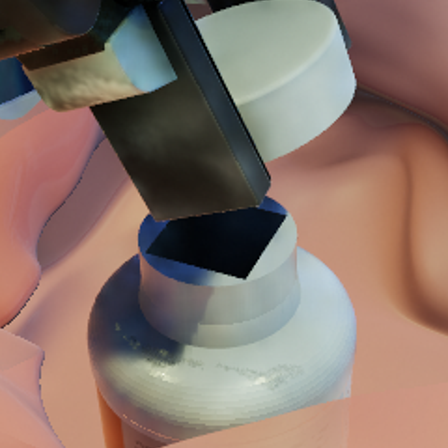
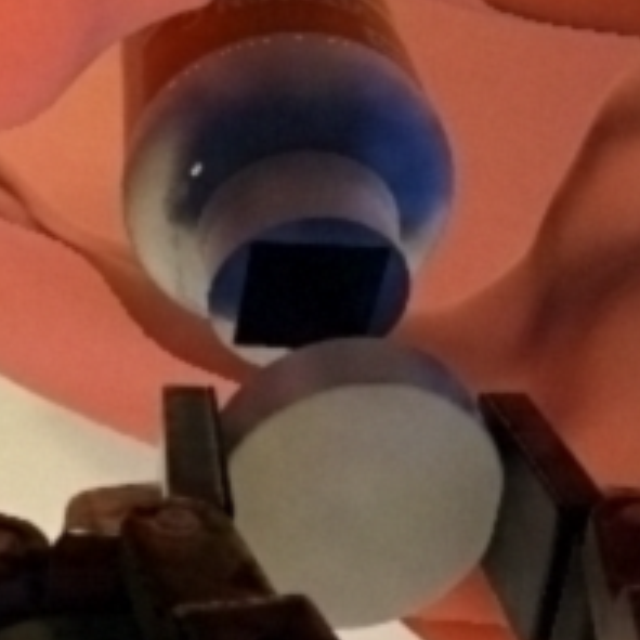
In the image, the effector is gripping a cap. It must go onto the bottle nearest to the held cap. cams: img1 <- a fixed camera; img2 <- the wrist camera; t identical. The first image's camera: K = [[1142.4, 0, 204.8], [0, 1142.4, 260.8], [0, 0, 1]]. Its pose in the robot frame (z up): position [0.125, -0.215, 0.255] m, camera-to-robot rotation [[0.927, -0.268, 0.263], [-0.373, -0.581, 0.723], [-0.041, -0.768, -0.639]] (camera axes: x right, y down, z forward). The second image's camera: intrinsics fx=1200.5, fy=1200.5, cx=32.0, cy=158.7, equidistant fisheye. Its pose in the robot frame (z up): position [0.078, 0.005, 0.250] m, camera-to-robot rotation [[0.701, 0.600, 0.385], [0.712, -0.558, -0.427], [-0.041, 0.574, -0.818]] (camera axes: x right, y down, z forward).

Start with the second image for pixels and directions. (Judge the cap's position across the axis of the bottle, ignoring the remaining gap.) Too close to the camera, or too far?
Too far.
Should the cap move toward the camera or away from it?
toward
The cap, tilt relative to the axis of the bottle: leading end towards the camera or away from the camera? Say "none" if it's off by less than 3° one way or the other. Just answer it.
Away
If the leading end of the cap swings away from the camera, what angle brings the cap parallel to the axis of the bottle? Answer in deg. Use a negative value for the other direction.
-18
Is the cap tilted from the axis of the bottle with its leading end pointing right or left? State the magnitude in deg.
3° left
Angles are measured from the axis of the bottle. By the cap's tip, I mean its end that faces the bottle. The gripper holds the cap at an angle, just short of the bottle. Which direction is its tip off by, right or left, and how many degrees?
Left, 3 degrees
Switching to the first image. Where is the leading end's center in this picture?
[248, 111]
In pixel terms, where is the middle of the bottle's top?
[217, 233]
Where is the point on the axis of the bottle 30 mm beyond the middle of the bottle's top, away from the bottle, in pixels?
[211, 101]
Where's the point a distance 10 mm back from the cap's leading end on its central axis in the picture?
[230, 63]
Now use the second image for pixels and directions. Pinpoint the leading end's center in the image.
[344, 465]
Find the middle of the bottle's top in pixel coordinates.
[310, 298]
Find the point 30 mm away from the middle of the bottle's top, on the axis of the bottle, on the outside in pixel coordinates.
[339, 448]
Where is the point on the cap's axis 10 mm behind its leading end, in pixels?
[356, 505]
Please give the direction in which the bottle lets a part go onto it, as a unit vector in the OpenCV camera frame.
[0.04, -0.57, 0.82]
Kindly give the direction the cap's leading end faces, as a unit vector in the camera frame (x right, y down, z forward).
[0.08, -0.30, 0.95]
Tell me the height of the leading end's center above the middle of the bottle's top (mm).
28
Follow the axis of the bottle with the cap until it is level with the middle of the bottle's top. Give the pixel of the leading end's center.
[318, 328]
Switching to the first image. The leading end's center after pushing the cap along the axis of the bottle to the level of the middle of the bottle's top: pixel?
[250, 233]
